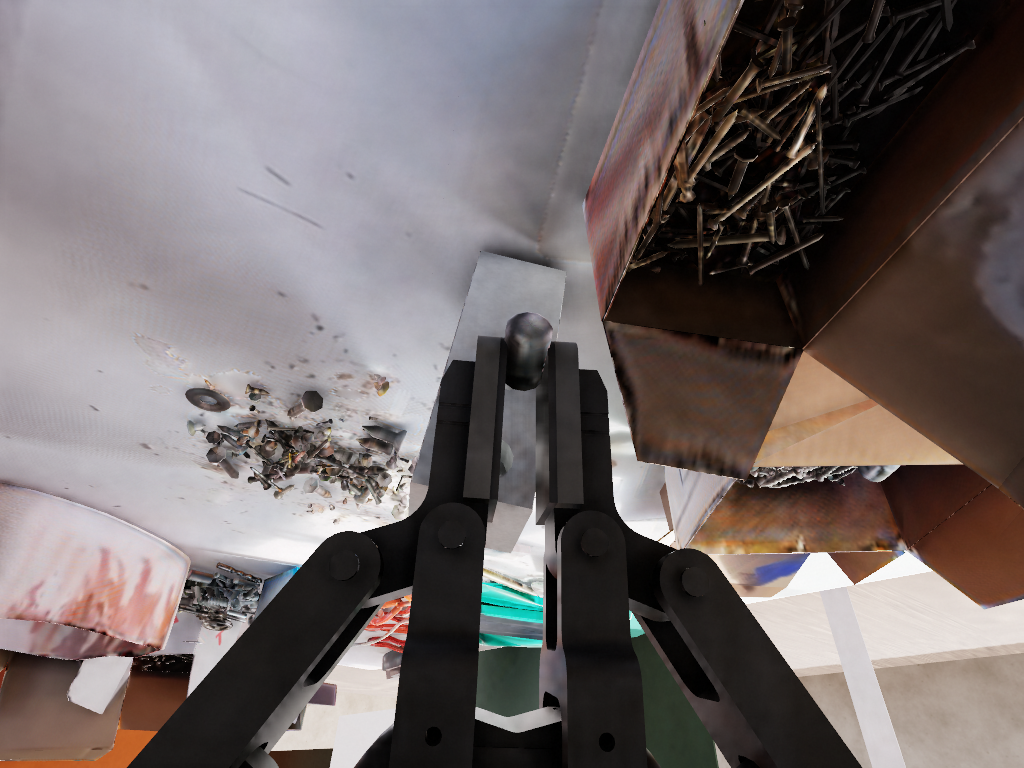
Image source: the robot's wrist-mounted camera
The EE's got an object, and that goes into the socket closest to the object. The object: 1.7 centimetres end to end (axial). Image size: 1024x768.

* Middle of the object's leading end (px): (522, 373)
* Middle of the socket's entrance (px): (490, 456)
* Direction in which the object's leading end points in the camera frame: [-0.08, 0.58, 0.81]
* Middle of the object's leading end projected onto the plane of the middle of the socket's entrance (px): (504, 427)

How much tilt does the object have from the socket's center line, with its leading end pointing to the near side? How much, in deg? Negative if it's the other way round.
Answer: -1

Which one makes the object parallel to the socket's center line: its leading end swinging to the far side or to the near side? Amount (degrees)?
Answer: Near side, 1°

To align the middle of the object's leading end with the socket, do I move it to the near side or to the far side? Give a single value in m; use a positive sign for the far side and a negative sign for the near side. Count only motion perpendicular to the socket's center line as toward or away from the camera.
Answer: -0.0098

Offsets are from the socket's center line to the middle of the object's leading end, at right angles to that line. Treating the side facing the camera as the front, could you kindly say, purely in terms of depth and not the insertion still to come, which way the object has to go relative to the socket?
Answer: Toward the front

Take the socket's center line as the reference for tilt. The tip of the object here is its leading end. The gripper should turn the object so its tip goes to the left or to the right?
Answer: So the tip goes to the left.

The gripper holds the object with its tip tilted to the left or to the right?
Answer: The tip is tilted to the right.
